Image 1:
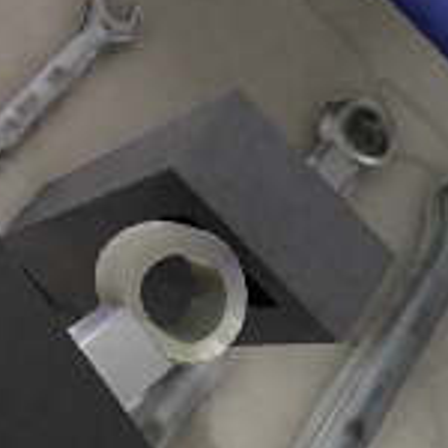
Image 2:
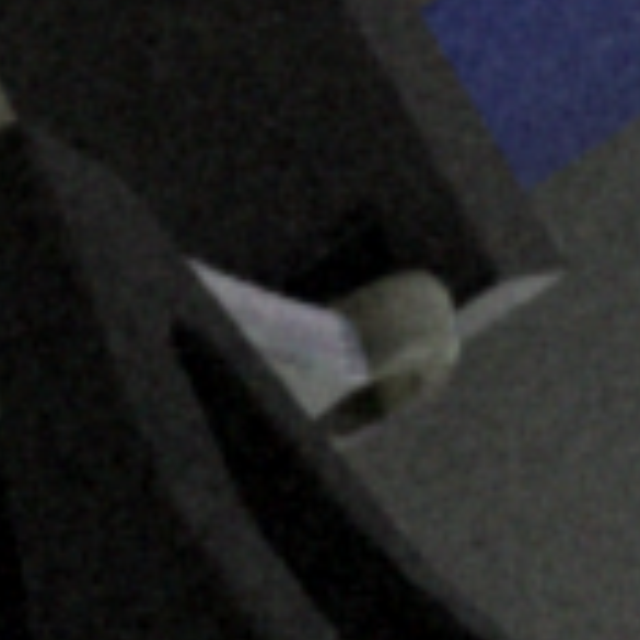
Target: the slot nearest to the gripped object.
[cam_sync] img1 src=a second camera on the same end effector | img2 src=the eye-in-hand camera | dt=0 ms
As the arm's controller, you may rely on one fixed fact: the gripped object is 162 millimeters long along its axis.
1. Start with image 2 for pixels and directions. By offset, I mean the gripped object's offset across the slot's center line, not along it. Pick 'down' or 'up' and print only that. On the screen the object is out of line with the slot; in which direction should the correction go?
up
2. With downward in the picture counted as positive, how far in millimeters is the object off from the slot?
+11.6 mm
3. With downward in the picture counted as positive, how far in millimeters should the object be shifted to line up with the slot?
-11.6 mm
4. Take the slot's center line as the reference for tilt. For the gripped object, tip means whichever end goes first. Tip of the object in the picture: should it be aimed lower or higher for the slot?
higher
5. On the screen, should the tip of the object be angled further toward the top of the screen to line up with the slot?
Yes
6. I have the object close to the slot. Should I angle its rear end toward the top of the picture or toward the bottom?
Bottom
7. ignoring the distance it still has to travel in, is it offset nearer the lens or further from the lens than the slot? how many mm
nearer the lens, 12.0 mm
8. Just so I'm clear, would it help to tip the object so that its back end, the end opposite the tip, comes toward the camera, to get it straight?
No
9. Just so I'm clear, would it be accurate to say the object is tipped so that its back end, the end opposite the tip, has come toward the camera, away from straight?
Yes
